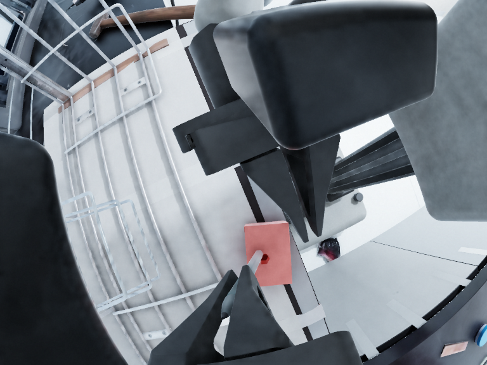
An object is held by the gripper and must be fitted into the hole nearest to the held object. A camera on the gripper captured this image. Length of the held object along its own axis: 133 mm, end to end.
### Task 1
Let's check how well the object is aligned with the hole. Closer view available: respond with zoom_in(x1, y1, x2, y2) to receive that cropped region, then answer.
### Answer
zoom_in(210, 210, 310, 310)
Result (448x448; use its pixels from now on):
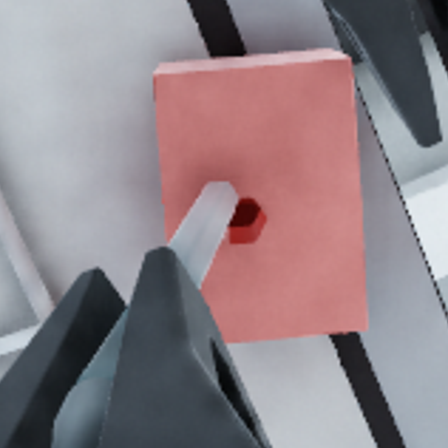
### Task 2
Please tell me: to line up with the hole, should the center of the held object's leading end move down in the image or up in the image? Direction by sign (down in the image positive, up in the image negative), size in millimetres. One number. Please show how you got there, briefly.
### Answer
Leading end at (219, 198), hole at (241, 221)
Gap along the axis ≈ 4.6 mm
Pushed straight in, it lands at (219, 194)
Its miss has a component of 26.5 px up in the image
Scale that way ≈ 4.28 px/mm
Offset = 26.5 / 4.28 = 6.2 mm
So: 6.2
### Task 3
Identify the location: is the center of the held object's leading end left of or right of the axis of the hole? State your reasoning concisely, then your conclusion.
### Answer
Leading end at (219, 198), hole at (241, 221)
Gap along the axis ≈ 4.6 mm
Pushed straight in, it lands at (219, 194)
Its miss has a component of 22.4 px left
Scale that way ≈ 4.45 px/mm
Offset = 22.4 / 4.45 = 5.0 mm
So: Left
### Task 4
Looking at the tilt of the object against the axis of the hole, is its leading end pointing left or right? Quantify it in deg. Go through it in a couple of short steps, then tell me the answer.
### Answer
Leading end at (219, 198)
50 mm back along its center line: (186, 259)
If it were straight, that would be at (224, 256)
The difference has a component of 37.1 px left
At about 5.86 px/mm, that's 37.1 / 5.86 = 6.3 mm
Its tail end leans asin(6.3 / 50) = 7° that way, so its leading end points right
So: 7° right
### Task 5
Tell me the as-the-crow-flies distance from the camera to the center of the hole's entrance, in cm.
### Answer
22.9 cm
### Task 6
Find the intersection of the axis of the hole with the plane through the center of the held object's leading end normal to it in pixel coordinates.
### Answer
(242, 225)
